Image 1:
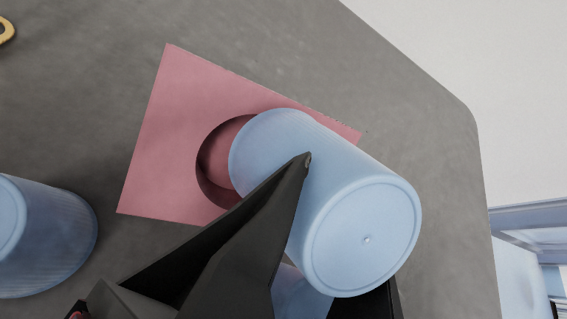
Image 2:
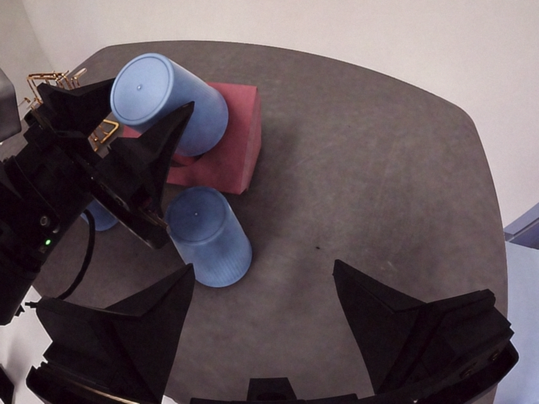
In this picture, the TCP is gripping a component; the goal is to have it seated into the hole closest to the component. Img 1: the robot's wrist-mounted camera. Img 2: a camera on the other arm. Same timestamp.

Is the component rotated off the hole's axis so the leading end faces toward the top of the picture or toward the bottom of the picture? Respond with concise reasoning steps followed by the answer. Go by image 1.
Leading end at (281, 161)
50 mm back along its center line: (307, 185)
If it were straight, that would be at (306, 192)
The difference has a component of 7.2 px toward the top of the picture
At about 1.4 px/mm, that's 7.2 / 1.4 = 5.1 mm
Its tail end leans asin(5.1 / 50) = 6° that way, so its leading end points toward the bottom of the picture
=> down

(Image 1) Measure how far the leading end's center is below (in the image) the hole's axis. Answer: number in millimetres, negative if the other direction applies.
-4.8

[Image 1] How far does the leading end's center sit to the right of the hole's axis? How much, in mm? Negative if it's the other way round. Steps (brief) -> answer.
Leading end at (281, 161), hole at (252, 167)
Gap along the axis ≈ 6.5 mm
Pushed straight in, it lands at (279, 158)
Its miss has a component of 27.2 px right
Scale that way ≈ 1.2 px/mm
Offset = 27.2 / 1.2 = 22.7 mm
=> 22.7
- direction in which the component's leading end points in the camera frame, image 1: [-0.33, -0.29, 0.90]
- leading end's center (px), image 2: (192, 119)
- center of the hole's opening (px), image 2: (178, 130)
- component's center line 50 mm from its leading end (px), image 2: (172, 107)
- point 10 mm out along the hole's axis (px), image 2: (174, 130)
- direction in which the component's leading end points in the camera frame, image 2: [0.06, -0.10, 0.99]
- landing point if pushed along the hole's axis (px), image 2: (194, 120)
